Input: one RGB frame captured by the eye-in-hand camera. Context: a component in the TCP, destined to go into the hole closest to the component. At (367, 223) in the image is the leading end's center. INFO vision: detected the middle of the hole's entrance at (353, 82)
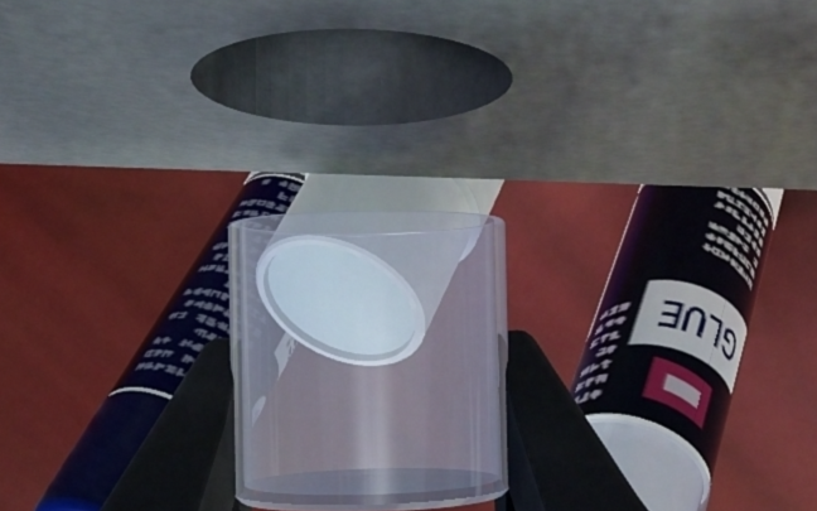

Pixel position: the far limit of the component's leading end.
(366, 234)
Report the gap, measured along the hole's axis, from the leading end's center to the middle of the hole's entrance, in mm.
8.4 mm
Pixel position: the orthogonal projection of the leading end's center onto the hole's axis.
(353, 185)
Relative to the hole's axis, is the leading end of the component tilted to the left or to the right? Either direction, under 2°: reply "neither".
neither
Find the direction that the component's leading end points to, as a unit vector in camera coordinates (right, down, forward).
[-0.02, -1.00, 0.01]
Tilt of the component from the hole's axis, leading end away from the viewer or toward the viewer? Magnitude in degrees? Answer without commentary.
toward, 6°
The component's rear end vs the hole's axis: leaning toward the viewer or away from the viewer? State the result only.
away
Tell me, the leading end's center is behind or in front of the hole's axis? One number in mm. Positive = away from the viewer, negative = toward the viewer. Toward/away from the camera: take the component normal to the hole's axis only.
15.4
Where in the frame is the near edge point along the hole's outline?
(351, 28)
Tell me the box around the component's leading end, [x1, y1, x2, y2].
[227, 209, 504, 234]
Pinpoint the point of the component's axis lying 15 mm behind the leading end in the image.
(371, 387)
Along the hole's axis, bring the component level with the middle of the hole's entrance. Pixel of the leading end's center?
(366, 133)
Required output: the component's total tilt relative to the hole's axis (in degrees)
7°
